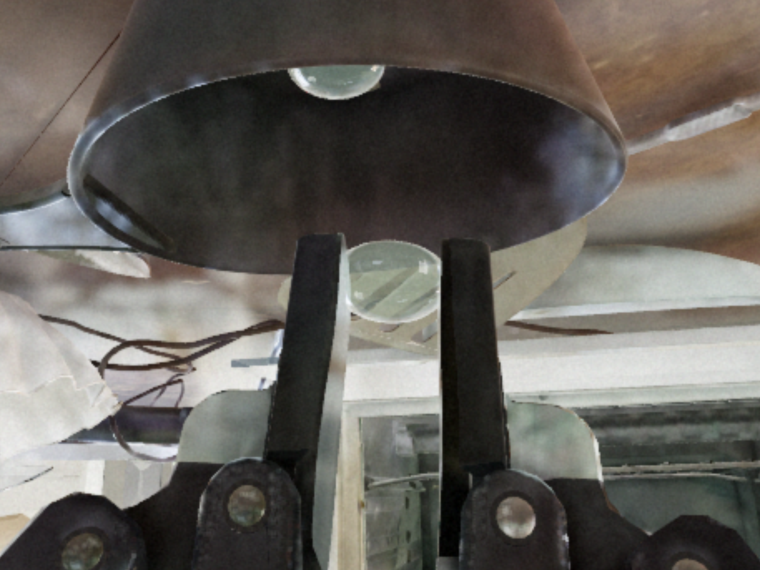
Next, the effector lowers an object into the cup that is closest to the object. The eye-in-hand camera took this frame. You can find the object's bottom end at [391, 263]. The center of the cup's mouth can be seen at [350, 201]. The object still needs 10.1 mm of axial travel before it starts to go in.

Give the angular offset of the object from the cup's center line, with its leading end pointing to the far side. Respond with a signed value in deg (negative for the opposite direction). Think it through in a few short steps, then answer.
Leading end at [391, 263]
10 mm back along its center line: [388, 318]
If it were straight, that would be at [393, 322]
The difference has a component of 3.2 px to the near side
At about 1.45 px/mm, that's 3.2 / 1.45 = 2.2 mm
Its tail end leans asin(2.2 / 10) = 13° that way, so its leading end points to the far side
Answer: 13
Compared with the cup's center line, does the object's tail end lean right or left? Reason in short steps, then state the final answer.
Leading end at [391, 263]
10 mm back along its center line: [388, 318]
If it were straight, that would be at [393, 322]
The difference has a component of 5.1 px left
At about 6.29 px/mm, that's 5.1 / 6.29 = 0.8 mm
Its tail end leans asin(0.8 / 10) = 5° that way, so its leading end points right
Answer: left
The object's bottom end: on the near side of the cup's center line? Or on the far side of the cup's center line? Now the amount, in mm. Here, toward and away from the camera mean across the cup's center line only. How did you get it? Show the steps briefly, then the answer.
Leading end at [391, 263], cup at [350, 201]
Gap along the axis ≈ 10.1 mm
Pushed straight in, it lands at [389, 206]
Its miss has a component of 6.8 px to the far side
Scale that way ≈ 2.22 px/mm
Offset = 6.8 / 2.22 = 3.1 mm
Answer: far side, 3.1 mm
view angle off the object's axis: 60°
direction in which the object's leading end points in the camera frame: [0.06, -0.83, 0.55]
